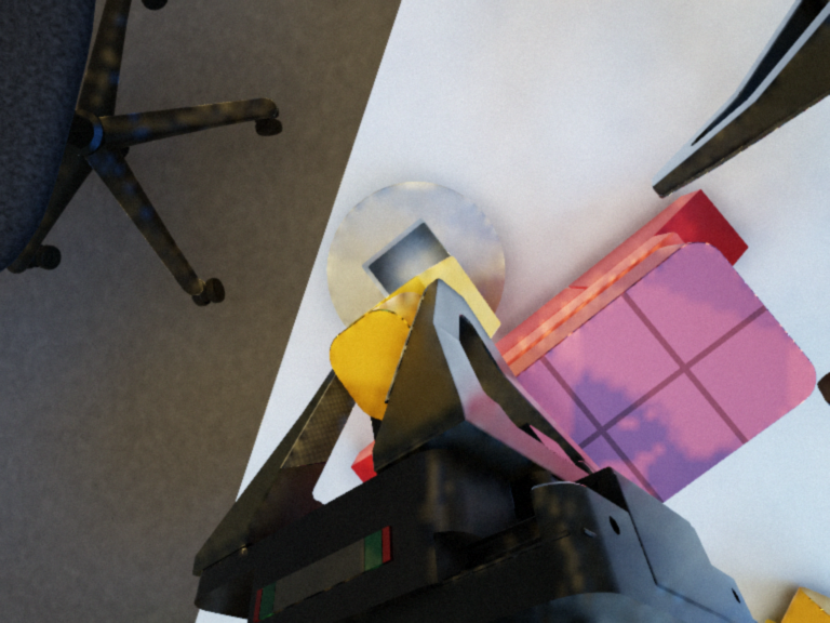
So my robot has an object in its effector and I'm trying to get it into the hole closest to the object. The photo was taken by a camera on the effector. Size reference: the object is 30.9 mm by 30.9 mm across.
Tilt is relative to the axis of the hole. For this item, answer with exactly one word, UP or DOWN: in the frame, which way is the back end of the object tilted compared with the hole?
DOWN

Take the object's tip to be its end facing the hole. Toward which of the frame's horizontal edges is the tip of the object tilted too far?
Toward the top edge

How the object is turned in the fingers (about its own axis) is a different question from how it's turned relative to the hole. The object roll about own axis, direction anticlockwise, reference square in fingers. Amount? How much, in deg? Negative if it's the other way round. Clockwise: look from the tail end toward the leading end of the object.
-1

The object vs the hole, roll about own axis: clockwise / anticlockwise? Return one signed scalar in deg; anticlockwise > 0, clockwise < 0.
-3

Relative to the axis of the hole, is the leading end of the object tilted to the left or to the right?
Right

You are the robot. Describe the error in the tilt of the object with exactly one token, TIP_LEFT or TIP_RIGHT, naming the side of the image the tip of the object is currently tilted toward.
TIP_RIGHT

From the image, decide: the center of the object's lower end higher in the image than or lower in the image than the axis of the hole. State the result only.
Lower
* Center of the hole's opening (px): [414, 272]
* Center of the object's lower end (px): [444, 311]
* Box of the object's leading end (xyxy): [391, 254, 502, 364]
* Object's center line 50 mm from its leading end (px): [392, 356]
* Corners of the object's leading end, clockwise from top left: [391, 299], [452, 254], [502, 324], [437, 364]
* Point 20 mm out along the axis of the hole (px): [409, 271]
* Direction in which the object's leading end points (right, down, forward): [0.35, -0.26, 0.90]
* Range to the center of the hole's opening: 21.1 cm
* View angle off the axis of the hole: 5°

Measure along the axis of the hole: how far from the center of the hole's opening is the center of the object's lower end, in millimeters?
Unclear when looking along the axis: probably 10 to 32 mm. A side view would help.
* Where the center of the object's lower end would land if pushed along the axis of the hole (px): [446, 309]
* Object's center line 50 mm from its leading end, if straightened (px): [439, 322]
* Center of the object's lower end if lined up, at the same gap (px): [410, 271]
